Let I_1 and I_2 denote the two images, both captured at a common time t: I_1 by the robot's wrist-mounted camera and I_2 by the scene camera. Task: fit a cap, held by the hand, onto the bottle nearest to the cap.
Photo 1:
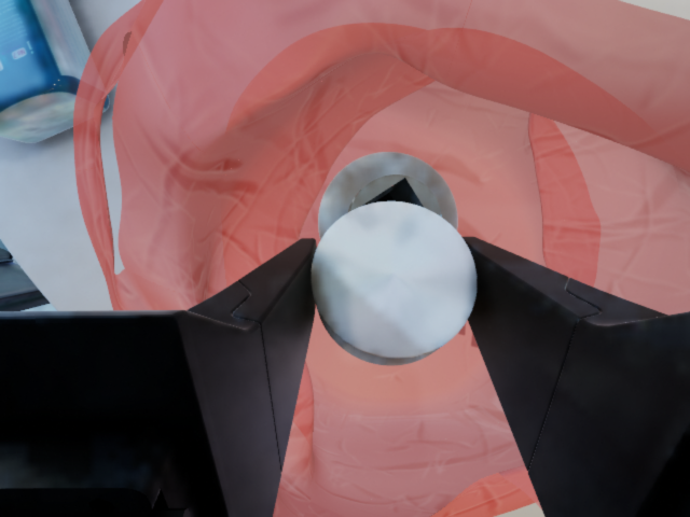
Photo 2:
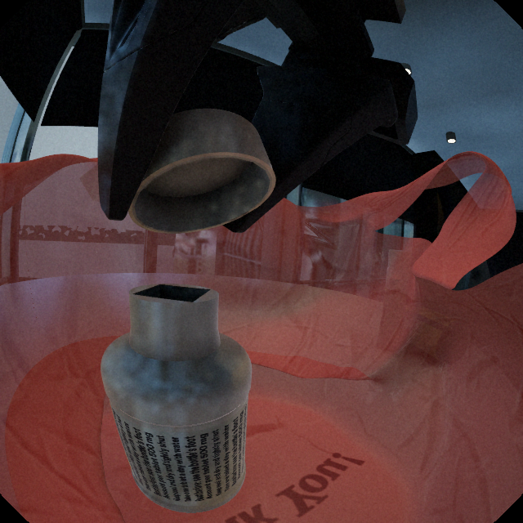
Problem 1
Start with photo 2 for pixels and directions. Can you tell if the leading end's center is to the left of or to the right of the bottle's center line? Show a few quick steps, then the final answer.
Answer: Leading end at [203, 202], bottle at [173, 291]
Gap along the axis ≈ 27.9 mm
Pushed straight on, it lands at [198, 306]
Its miss has a component of 24.4 px right
Scale that way ≈ 3.24 px/mm
Offset = 24.4 / 3.24 = 7.5 mm
Final answer: Right
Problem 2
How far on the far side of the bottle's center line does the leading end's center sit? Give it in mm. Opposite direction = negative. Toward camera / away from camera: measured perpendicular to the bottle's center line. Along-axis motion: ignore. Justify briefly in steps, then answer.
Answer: Leading end at [203, 202], bottle at [173, 291]
Gap along the axis ≈ 27.9 mm
Pushed straight on, it lands at [198, 306]
Its miss has a component of 14.3 px to the near side
Scale that way ≈ 0.77 px/mm
Offset = 14.3 / 0.77 = 18.6 mm
Final answer: -18.6
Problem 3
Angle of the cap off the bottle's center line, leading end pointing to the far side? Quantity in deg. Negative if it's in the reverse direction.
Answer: -21
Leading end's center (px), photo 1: [388, 290]
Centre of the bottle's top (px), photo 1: [395, 221]
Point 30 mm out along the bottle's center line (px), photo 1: [408, 218]
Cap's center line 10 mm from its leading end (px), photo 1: [392, 279]
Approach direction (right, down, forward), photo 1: [0.01, -0.07, 1.00]
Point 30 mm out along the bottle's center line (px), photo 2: [178, 202]
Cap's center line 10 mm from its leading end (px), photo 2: [197, 171]
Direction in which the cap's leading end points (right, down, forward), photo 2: [0.29, 0.94, -0.19]
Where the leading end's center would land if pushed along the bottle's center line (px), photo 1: [380, 278]
